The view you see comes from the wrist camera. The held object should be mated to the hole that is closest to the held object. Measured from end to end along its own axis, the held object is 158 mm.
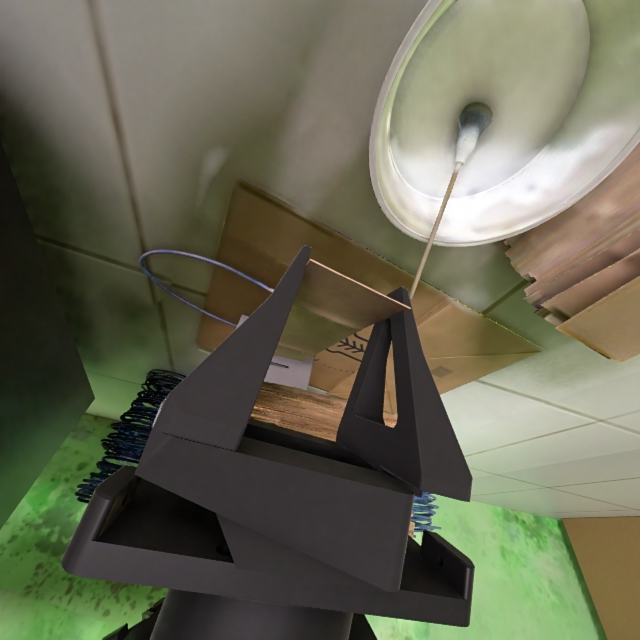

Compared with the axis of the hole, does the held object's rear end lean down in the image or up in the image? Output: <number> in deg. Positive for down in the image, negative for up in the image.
-9
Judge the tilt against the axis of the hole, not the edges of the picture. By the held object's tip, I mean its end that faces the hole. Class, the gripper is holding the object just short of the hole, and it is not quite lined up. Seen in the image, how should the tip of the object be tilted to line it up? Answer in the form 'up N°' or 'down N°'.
up 9°
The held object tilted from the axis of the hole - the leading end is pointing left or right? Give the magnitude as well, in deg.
0°
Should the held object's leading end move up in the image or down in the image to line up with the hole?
down
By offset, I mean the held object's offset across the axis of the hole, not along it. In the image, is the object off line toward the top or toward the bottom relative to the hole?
Toward the top
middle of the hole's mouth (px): (265, 361)
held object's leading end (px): (280, 356)
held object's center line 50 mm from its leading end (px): (293, 344)
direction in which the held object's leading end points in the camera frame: [-0.34, 0.30, 0.89]
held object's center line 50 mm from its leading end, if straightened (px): (294, 354)
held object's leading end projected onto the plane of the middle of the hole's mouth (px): (278, 356)
